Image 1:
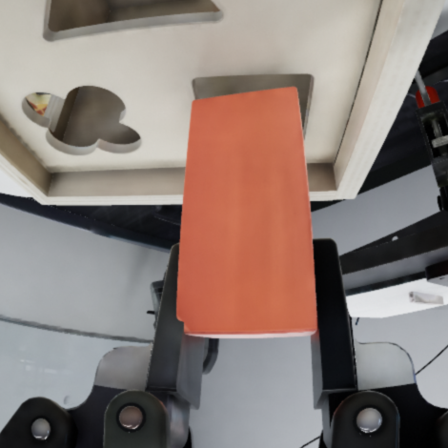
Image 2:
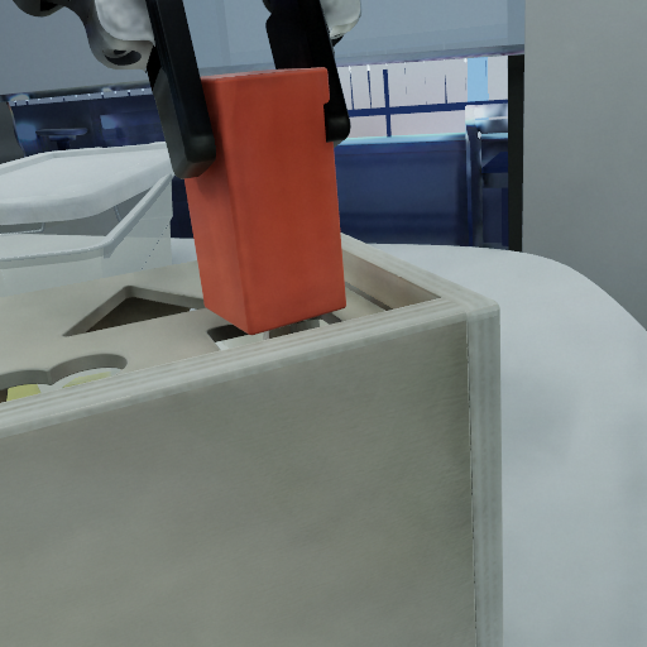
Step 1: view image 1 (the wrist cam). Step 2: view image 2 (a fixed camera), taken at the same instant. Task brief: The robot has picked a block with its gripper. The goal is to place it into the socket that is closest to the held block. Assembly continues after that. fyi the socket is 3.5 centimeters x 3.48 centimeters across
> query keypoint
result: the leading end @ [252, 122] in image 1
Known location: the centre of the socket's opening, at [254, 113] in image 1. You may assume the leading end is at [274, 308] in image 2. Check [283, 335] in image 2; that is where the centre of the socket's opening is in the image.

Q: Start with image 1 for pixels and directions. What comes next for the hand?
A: Twist the block 9 degrees clockwise, as seen from its rear end. Shift the block 4 mm away from the camera. Then guide it straight in.

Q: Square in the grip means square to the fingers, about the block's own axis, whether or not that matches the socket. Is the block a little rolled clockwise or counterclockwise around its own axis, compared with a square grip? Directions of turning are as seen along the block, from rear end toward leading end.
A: Counterclockwise

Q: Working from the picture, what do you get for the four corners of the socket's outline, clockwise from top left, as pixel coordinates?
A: [190, 78], [314, 74], [304, 142], [207, 145]

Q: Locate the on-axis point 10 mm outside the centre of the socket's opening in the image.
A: [254, 139]

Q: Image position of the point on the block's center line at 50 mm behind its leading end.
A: [256, 294]

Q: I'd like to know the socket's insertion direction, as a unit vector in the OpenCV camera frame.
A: [0.00, -0.89, 0.46]

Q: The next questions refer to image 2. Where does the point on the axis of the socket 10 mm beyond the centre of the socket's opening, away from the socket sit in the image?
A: [279, 299]

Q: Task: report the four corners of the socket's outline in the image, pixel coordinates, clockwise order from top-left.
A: [204, 330], [318, 304], [370, 340], [240, 373]

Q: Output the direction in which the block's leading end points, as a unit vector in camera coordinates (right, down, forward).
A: [0.08, 0.93, 0.36]

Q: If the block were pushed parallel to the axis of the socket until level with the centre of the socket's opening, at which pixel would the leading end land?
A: [277, 330]

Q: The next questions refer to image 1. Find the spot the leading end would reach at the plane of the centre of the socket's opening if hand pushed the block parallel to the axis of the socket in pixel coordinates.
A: [252, 105]

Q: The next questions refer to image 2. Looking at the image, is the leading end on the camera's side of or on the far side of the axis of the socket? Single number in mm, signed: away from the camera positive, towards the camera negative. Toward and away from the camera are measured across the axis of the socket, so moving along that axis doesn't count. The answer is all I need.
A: 4

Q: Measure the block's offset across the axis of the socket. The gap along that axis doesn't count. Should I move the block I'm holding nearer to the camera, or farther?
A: I should move it nearer.
